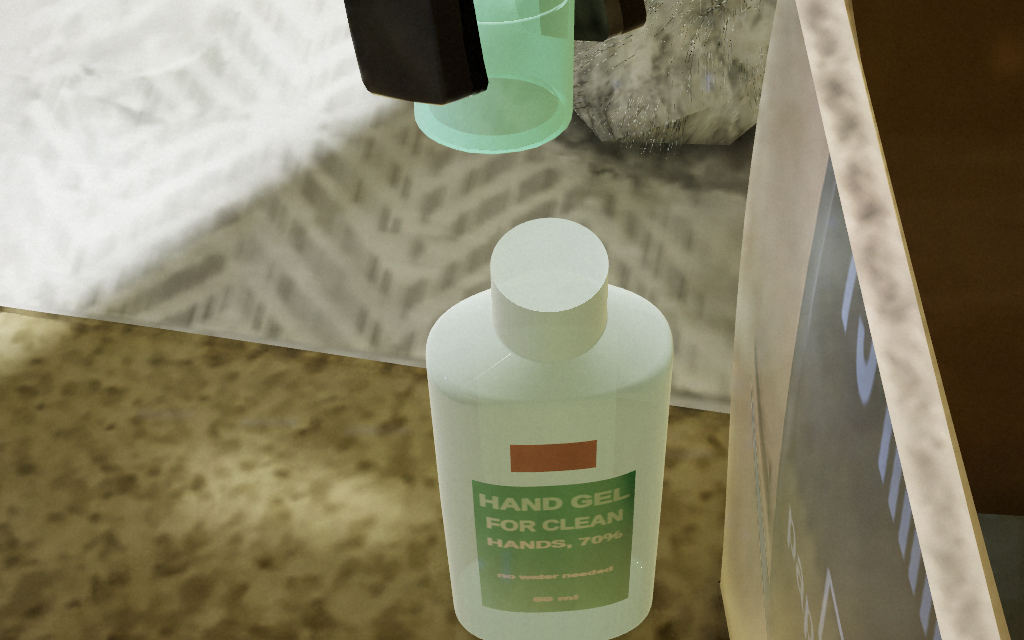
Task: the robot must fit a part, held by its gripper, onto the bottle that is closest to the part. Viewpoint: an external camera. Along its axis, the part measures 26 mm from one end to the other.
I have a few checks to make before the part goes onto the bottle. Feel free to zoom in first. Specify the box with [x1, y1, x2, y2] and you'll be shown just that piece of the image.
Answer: [280, 0, 770, 490]
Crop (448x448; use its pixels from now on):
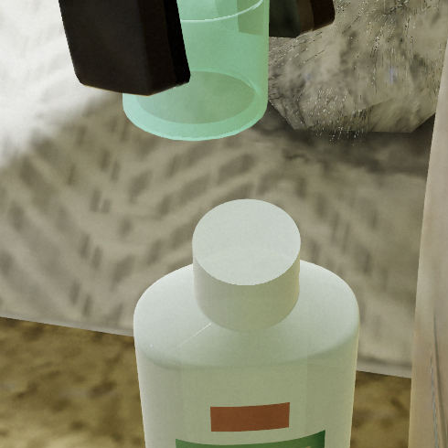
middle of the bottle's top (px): [246, 241]
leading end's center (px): [195, 104]
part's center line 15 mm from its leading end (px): [194, 19]
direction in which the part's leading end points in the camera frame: [0.00, 0.81, 0.59]
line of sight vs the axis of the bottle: 37°
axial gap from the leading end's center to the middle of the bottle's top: 23.2 mm
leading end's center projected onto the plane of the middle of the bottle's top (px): [199, 197]
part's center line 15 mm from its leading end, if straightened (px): [192, 39]

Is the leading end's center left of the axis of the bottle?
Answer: yes

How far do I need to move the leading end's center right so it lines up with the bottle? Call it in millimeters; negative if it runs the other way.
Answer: +7.4

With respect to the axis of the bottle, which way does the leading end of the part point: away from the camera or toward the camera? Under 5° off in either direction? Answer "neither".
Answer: toward

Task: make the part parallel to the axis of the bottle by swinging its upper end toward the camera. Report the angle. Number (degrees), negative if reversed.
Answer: +19

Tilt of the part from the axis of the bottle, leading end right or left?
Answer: left

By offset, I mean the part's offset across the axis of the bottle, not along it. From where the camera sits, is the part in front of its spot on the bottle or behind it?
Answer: behind

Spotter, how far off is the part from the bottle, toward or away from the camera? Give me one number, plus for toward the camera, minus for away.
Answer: -9.5 mm
